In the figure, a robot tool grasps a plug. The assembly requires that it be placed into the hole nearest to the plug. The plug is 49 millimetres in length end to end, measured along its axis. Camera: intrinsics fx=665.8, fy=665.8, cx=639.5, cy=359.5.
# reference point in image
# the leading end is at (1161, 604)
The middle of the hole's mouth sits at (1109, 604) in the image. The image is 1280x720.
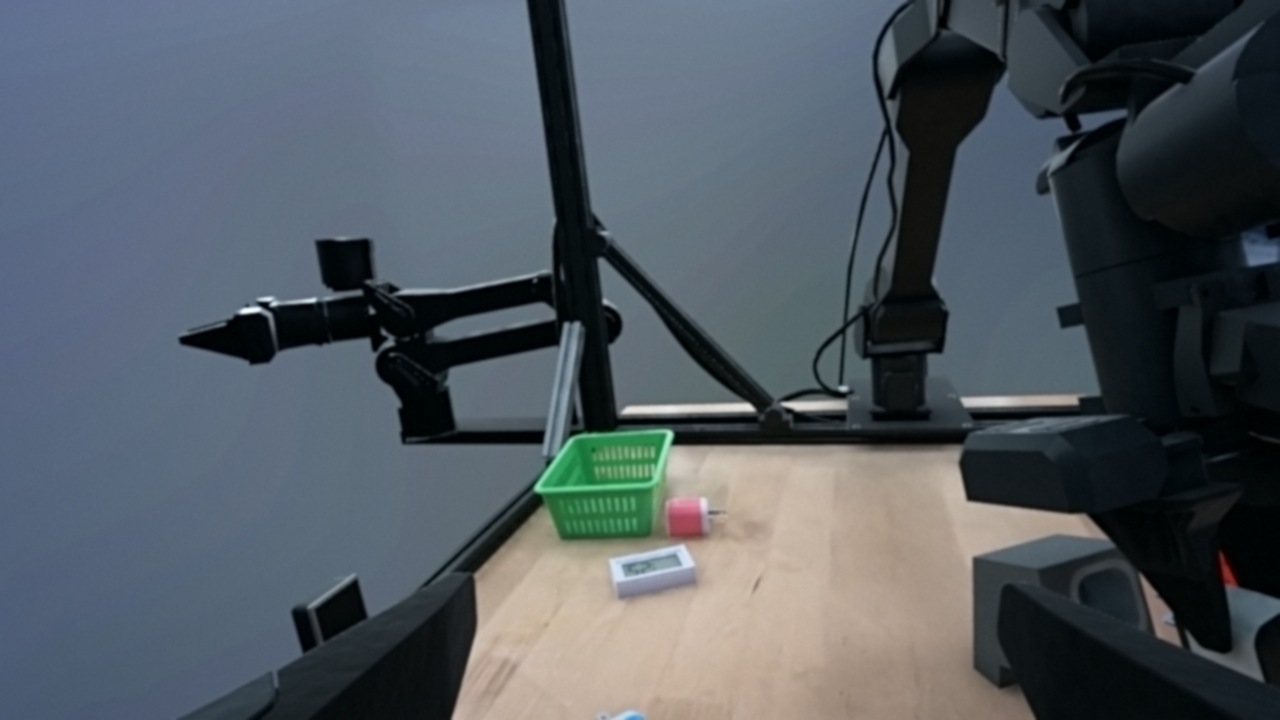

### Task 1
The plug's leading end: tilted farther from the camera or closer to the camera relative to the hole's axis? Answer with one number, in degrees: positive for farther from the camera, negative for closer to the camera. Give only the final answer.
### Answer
-4
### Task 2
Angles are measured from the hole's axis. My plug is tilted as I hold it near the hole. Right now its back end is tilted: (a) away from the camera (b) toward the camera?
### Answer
a
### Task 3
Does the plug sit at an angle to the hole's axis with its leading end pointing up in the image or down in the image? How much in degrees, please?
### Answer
9° up
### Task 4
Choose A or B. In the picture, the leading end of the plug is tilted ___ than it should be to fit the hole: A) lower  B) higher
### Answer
B
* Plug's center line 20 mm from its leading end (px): (1208, 621)
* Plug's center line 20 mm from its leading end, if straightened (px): (1206, 613)
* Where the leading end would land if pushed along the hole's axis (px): (1105, 593)
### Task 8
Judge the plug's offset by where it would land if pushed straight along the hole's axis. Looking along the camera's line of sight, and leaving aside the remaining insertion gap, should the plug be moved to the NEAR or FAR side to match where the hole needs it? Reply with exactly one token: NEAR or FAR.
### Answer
FAR
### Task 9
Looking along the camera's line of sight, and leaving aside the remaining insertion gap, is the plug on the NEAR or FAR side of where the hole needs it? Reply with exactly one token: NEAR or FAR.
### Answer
NEAR
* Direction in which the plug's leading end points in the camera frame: [-0.23, 0.00, 0.97]
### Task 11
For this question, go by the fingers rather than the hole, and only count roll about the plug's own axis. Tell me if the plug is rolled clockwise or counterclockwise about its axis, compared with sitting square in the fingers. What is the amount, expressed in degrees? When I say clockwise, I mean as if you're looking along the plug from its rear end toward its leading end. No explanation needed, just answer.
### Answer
13° counterclockwise
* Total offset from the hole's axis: 0.006 m
